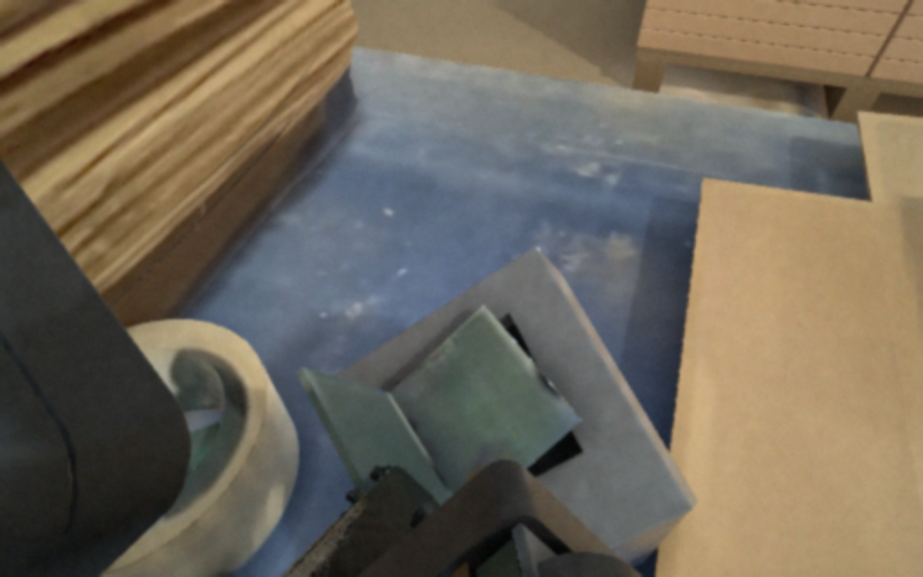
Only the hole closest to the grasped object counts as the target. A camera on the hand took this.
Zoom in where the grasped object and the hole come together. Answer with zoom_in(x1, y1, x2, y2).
zoom_in(300, 197, 680, 577)
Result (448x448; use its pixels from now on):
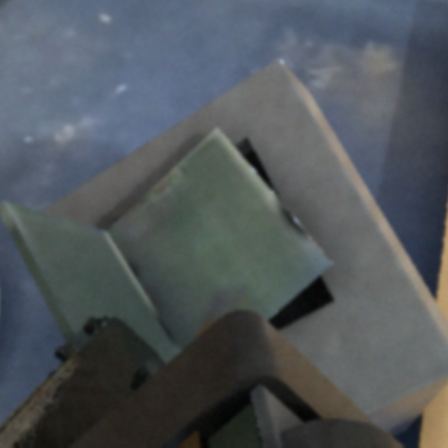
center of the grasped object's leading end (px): (209, 249)
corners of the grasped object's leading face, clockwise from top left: (105, 237), (220, 129), (333, 263), (195, 384)
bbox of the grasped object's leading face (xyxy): [105, 129, 333, 384]
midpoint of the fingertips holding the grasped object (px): (124, 343)
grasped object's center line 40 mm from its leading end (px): (125, 222)
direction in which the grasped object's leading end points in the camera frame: [0.43, 0.32, 0.84]
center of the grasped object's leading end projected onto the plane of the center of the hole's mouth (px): (216, 250)

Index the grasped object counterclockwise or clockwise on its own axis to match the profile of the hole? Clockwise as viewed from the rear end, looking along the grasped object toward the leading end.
clockwise

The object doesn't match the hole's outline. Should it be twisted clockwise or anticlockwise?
clockwise

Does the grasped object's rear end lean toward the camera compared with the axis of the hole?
no

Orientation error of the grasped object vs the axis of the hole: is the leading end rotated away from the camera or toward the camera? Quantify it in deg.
toward, 2°

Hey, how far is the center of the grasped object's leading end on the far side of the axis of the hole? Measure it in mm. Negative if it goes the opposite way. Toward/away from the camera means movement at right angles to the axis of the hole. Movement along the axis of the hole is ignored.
-0.1

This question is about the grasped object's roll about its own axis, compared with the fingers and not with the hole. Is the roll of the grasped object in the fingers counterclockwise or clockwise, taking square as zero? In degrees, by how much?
counterclockwise, 1°

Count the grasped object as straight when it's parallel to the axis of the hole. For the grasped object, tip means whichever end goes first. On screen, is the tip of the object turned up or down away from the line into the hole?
down
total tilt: 3°
